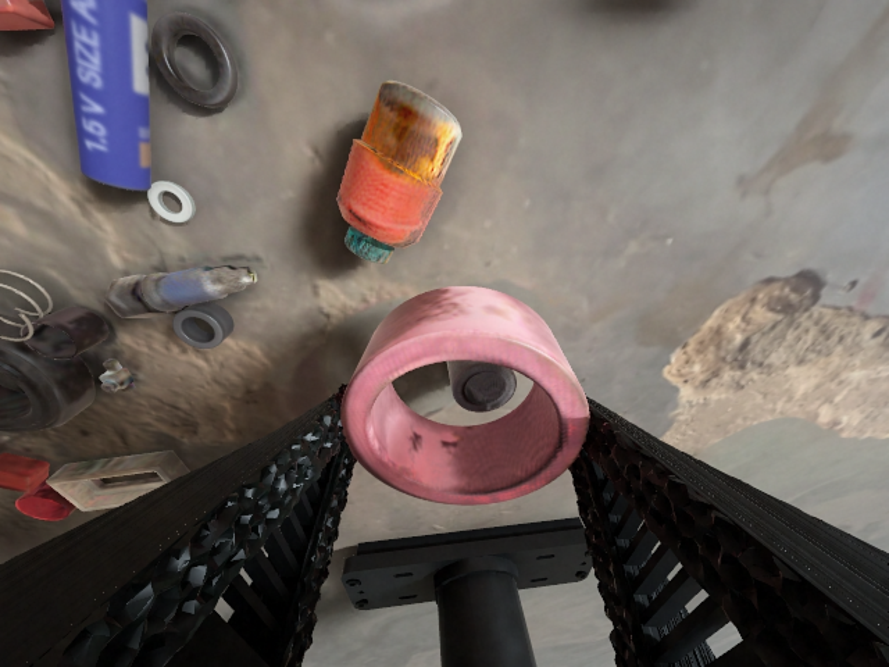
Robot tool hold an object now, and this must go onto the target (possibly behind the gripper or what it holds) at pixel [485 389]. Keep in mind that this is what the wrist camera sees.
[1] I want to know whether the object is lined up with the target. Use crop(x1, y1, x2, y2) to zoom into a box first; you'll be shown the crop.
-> crop(260, 190, 530, 460)
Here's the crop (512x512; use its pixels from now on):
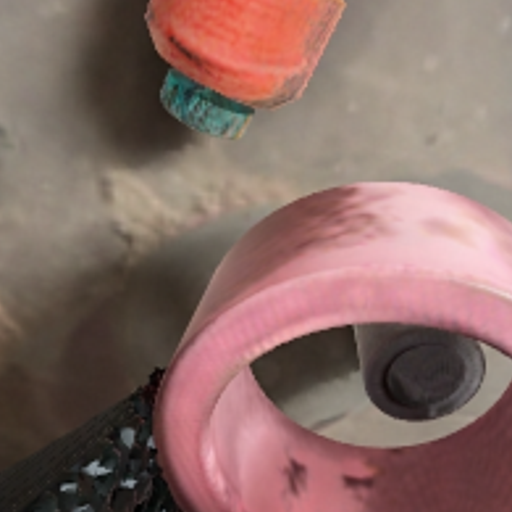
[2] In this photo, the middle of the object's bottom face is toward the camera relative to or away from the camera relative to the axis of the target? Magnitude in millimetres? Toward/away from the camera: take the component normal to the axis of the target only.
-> 16.7 mm toward
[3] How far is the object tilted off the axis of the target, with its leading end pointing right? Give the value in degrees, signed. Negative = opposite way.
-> 8
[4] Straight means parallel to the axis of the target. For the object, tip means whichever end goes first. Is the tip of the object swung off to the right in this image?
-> Yes.
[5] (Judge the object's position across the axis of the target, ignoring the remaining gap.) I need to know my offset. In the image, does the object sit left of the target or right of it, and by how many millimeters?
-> Left of it, 7.3 mm
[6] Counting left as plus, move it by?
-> -7.3 mm
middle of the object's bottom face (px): [381, 349]
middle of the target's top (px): [425, 377]
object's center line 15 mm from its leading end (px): [381, 403]
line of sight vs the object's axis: 38 degrees
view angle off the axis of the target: 43 degrees
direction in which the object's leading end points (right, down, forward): [0.04, -0.51, 0.86]
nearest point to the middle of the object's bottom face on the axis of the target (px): [433, 399]
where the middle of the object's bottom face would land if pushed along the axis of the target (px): [376, 327]
